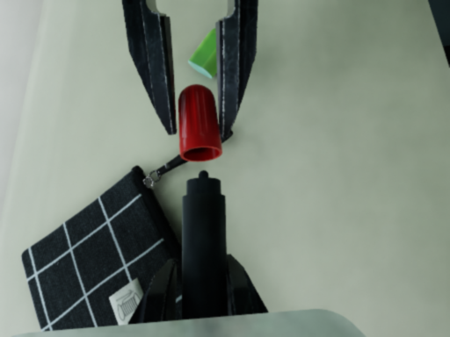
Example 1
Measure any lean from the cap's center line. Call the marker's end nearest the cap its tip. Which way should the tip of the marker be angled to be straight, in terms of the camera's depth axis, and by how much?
Away from the camera, 3.2°
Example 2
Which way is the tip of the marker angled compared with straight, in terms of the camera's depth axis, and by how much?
Toward the camera, 3.2°
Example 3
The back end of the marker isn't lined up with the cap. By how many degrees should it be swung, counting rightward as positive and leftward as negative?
+4.2°
